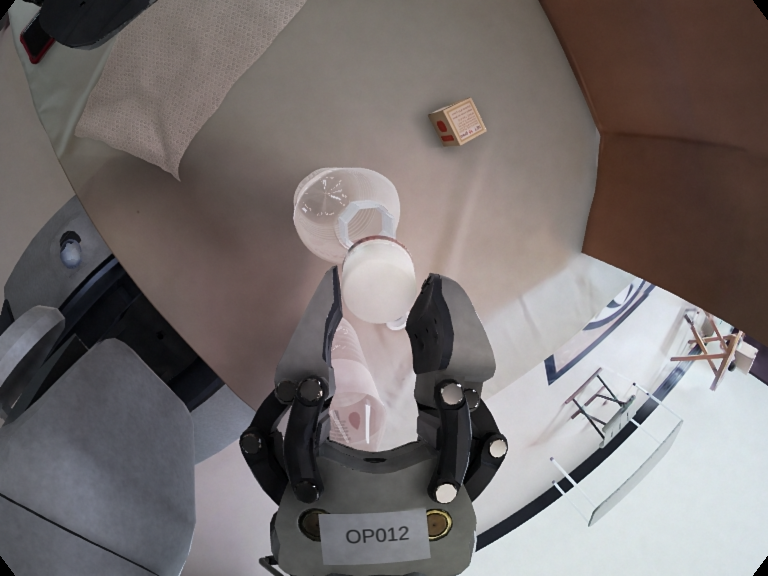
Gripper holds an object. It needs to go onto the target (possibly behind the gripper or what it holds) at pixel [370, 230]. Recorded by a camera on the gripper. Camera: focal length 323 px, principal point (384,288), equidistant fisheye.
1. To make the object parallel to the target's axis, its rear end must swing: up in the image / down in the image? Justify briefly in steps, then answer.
Leading end at (378,268)
20 mm back along its center line: (378,291)
If it were straight, that would be at (391,284)
The difference has a component of 6.9 px down in the image
At about 2.35 px/mm, that's 6.9 / 2.35 = 2.9 mm
Its rear end leans asin(2.9 / 20) = 8° that way, so its leading end points up in the image
=> up
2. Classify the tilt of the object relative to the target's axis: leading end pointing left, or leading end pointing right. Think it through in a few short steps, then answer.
Leading end at (378,268)
20 mm back along its center line: (378,291)
If it were straight, that would be at (391,284)
The difference has a component of 12.6 px left
At about 2.44 px/mm, that's 12.6 / 2.44 = 5.2 mm
Its rear end leans asin(5.2 / 20) = 15° that way, so its leading end points right
=> right
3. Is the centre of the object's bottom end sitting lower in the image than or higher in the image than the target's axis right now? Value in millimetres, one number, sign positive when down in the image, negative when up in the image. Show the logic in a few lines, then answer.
Leading end at (378,268), target at (370,230)
Gap along the axis ≈ 10.3 mm
Pushed straight on, it lands at (372,262)
Its miss has a component of 32.0 px down in the image
Scale that way ≈ 2.05 px/mm
Offset = 32.0 / 2.05 = 15.6 mm
=> 15.6
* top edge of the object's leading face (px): (377,235)
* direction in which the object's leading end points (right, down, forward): [-0.03, -0.51, 0.86]
